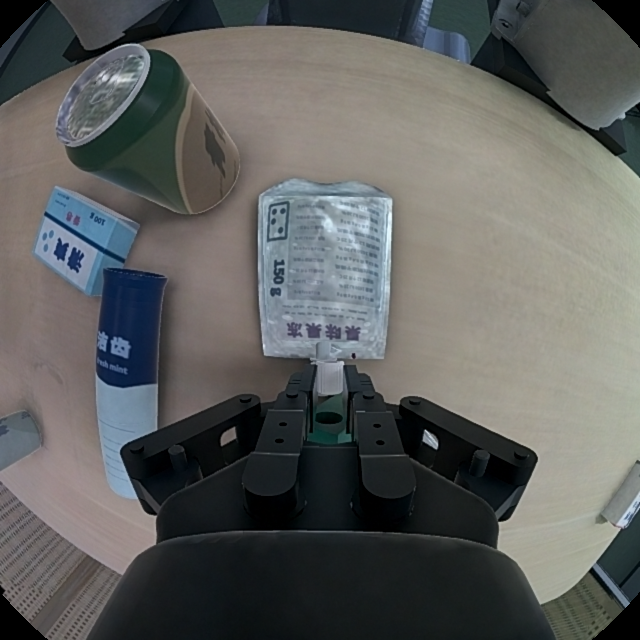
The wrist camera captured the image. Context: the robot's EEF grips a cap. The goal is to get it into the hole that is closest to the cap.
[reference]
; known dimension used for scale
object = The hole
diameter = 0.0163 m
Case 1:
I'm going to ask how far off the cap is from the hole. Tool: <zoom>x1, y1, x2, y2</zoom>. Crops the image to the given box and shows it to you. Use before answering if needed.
<zoom>260, 340, 370, 450</zoom>
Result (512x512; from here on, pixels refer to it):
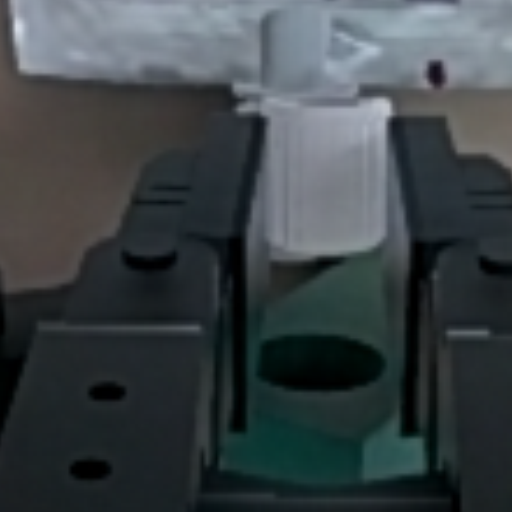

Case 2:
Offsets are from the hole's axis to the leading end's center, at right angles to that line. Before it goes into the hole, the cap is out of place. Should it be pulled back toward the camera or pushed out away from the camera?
Pulled back

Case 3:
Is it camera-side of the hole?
No.

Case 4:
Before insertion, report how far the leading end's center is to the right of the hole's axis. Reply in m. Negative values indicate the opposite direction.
0.0003

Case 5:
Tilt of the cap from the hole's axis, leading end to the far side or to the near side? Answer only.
near side

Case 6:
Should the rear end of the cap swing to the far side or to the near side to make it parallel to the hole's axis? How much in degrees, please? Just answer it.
near side, 10°
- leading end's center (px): [324, 245]
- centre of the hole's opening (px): [317, 361]
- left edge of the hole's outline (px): [246, 358]
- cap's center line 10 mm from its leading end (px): [325, 161]
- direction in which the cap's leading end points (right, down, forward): [-0.01, 1.00, -0.06]
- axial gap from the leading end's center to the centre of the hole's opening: 0.0135 m
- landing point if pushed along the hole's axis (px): [320, 349]
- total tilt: 10°
